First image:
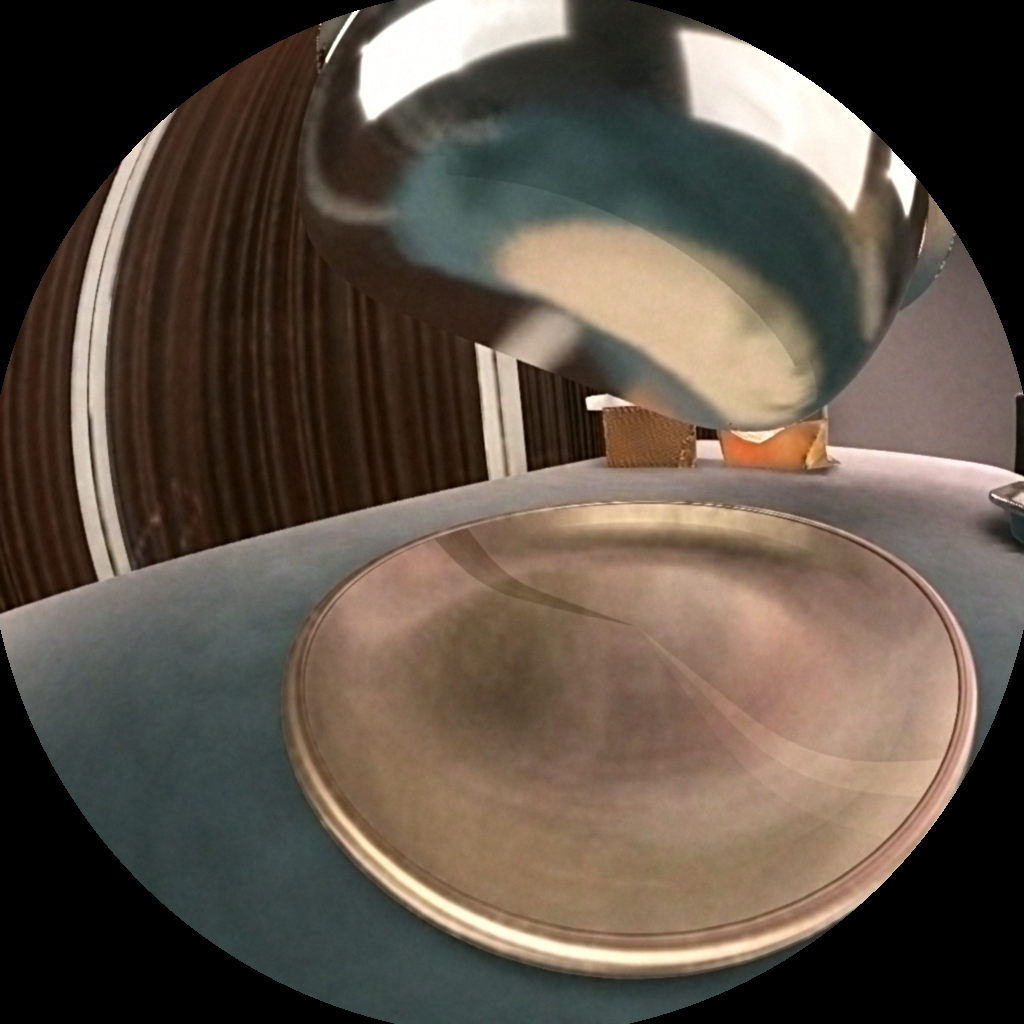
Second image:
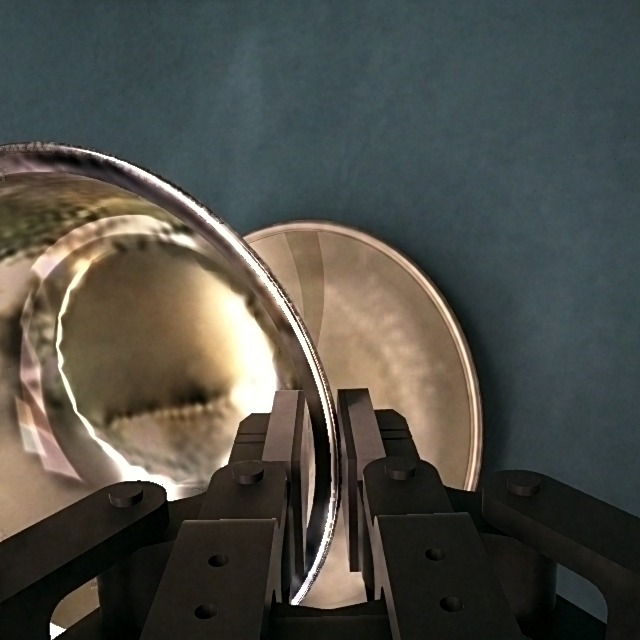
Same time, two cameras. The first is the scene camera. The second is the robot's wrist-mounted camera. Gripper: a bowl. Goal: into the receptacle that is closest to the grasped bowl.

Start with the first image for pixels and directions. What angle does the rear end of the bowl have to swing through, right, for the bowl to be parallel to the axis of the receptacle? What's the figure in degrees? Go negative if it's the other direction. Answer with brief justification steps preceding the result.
Leading end at (540, 351)
30 mm back along its center line: (594, 223)
If it were straight, that would be at (525, 218)
The difference has a component of 67.9 px right
At about 5.0 px/mm, that's 67.9 / 5.0 = 13.6 mm
Its rear end leans asin(13.6 / 30) = 27° that way, so its leading end points left
Answer: -27
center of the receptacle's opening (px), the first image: (640, 569)
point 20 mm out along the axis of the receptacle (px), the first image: (640, 471)
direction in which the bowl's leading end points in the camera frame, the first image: [-0.36, 0.88, 0.31]
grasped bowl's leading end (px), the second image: (166, 368)
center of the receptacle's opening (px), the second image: (280, 423)
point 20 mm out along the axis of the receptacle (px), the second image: (241, 422)
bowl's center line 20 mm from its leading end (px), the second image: (127, 394)
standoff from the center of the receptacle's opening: 44.0 mm
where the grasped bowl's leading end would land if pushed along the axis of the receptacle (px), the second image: (259, 378)
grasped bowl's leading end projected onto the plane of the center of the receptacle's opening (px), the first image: (557, 573)
